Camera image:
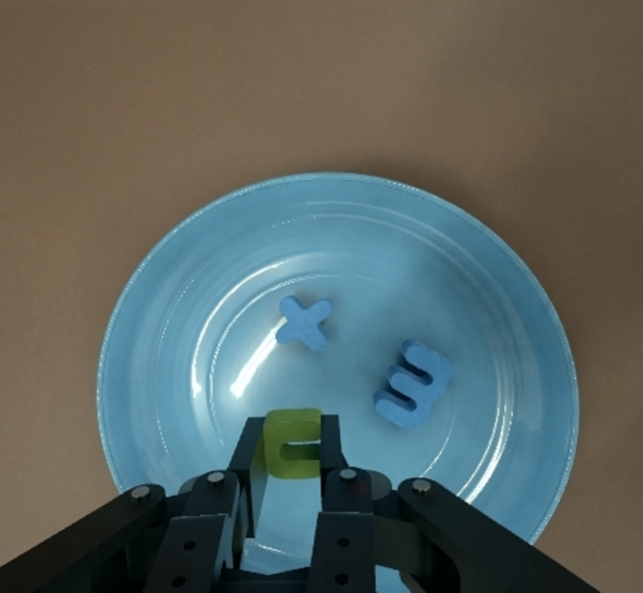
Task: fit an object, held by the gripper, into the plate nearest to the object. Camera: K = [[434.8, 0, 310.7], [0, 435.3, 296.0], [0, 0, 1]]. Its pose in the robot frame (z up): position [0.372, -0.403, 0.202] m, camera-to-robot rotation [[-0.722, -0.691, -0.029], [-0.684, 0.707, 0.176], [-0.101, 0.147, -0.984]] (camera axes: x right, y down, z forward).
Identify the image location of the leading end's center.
(295, 435)
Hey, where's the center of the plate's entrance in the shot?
(324, 421)
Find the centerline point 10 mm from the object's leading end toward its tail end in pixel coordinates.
(293, 448)
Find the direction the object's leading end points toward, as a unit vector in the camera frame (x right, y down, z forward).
[0.04, -0.16, 0.99]
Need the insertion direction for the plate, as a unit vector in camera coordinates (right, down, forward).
[0.10, -0.15, 0.98]
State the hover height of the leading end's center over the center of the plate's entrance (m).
0.015 m
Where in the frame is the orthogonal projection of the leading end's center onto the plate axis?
(321, 438)
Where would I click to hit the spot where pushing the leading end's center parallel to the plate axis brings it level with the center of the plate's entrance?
(300, 418)
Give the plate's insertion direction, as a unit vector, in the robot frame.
[0.00, 0.00, -1.00]
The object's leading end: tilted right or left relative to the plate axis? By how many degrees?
Left, 3.4°
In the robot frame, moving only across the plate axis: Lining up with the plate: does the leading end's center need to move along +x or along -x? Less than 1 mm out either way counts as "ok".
-x
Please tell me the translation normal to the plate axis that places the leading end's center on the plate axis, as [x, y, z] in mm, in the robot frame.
[-7.5, -6.3, 0.0]
